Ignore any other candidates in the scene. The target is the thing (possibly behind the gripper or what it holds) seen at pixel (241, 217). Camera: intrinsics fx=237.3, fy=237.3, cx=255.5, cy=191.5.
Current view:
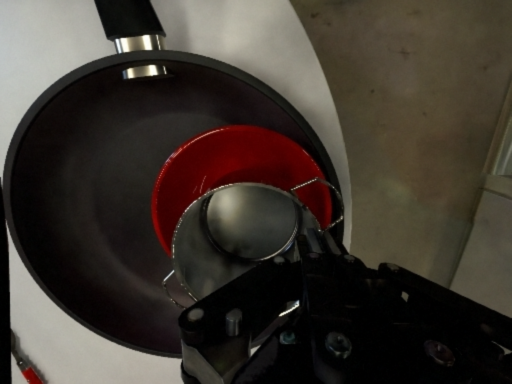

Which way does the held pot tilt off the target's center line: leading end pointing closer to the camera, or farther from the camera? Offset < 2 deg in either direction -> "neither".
Farther
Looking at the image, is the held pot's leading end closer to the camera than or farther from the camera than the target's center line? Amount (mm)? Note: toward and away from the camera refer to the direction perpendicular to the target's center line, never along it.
Closer, 2 mm
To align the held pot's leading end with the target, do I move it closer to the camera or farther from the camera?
Farther
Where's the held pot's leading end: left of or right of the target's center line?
Right
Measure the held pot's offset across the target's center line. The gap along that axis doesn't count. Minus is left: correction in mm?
-9 mm
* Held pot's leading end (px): [251, 218]
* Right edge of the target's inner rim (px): [324, 226]
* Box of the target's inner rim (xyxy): [157, 132, 326, 287]
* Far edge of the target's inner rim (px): [234, 287]
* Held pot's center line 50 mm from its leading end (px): [249, 244]
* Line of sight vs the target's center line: 24.9 deg
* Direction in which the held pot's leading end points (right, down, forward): [0.01, -0.25, 0.97]
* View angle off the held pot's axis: 21.0 deg
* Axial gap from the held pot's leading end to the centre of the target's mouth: 4 mm
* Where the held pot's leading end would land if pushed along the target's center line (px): [251, 216]
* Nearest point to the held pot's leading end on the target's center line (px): [241, 219]
